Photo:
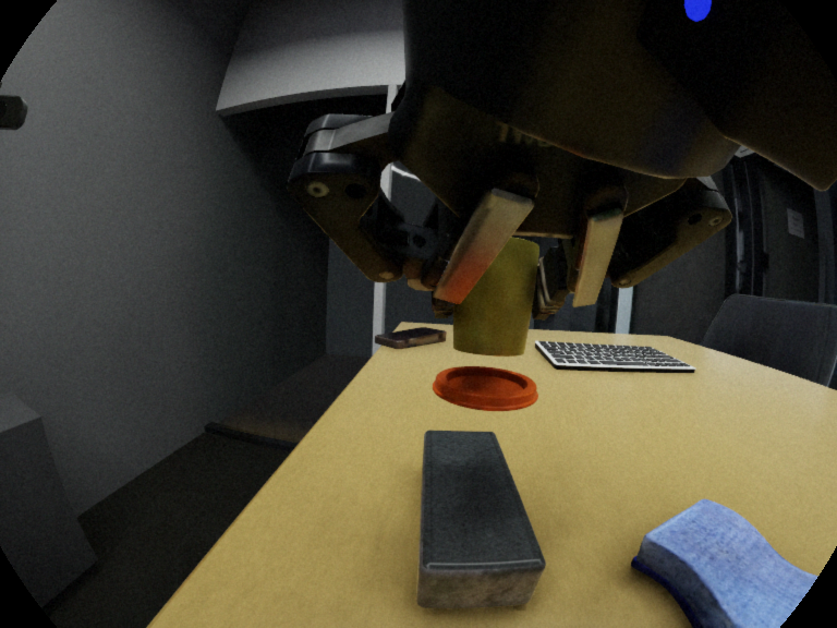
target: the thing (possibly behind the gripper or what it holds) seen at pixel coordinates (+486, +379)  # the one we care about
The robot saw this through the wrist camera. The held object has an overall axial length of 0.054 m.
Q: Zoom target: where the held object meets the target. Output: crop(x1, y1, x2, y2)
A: crop(370, 230, 580, 440)
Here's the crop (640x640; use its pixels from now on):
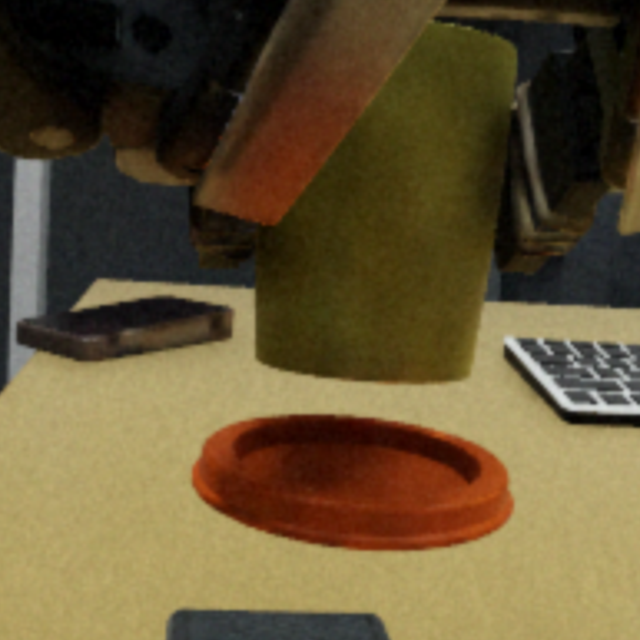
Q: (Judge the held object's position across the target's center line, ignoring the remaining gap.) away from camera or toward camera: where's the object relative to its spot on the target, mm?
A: away from camera, 10 mm
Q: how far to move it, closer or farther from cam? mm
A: closer, 10 mm
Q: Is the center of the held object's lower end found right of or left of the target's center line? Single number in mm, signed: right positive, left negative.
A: 0
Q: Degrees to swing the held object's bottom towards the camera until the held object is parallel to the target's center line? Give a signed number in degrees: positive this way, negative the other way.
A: -5
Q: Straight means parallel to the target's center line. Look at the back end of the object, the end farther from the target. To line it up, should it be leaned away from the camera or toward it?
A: Toward it
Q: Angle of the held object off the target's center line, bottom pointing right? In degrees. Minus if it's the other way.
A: 0
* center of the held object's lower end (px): x=363, y=368
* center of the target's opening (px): x=357, y=454
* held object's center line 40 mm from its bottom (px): x=380, y=128
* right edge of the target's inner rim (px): x=480, y=465
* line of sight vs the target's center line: 73°
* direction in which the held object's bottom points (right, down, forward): [-0.07, 1.00, 0.02]
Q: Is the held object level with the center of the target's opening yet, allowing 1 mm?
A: no
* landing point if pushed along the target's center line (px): x=356, y=437
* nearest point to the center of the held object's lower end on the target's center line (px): x=364, y=382
